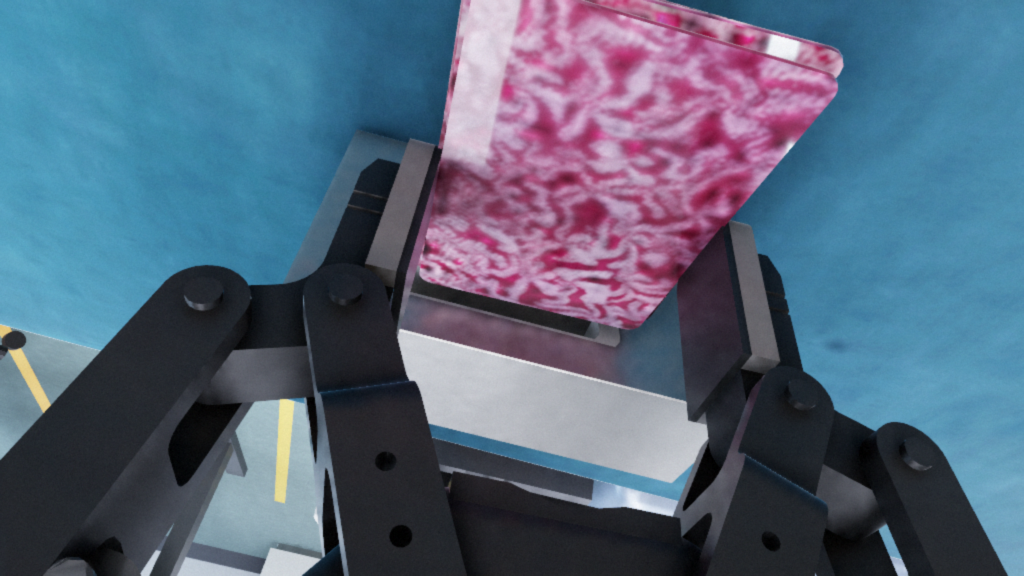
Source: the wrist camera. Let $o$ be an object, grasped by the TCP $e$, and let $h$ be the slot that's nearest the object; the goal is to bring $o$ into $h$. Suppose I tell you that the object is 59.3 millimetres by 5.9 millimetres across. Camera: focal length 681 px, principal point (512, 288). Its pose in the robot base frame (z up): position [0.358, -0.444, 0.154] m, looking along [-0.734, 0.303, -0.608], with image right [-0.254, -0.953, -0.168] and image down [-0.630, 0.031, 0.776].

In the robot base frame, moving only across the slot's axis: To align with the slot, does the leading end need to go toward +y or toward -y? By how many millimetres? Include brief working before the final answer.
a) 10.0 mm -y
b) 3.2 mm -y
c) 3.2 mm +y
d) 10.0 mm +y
Move to the right ≈ -11.1 mm, along [-0.44, -0.89, 0.09]
Move away from the viewer ≈ -1.0 mm, along [-0.04, -0.08, -1.00]
y: -11.1 × -0.89 + -1.0 × -0.08 = 10.0 mm
Answer: d
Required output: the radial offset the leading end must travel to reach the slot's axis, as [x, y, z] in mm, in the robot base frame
[5.0, 10.0, 0.0]
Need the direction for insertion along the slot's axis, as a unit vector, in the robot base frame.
[-0.90, 0.45, 0.00]
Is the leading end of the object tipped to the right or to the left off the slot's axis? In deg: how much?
left, 2 degrees
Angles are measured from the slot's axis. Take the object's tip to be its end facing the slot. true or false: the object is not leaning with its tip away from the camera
false
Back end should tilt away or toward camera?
away
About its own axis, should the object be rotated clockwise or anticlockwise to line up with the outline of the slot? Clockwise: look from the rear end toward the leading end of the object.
clockwise
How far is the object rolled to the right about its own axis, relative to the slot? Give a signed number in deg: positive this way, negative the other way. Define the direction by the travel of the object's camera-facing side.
2
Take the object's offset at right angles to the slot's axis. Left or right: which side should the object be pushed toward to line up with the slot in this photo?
left
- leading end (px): (530, 297)
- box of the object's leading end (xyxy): [422, 262, 633, 331]
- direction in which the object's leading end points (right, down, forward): [-0.20, 0.49, 0.85]
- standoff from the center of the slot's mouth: 4.7 mm
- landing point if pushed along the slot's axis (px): (526, 307)
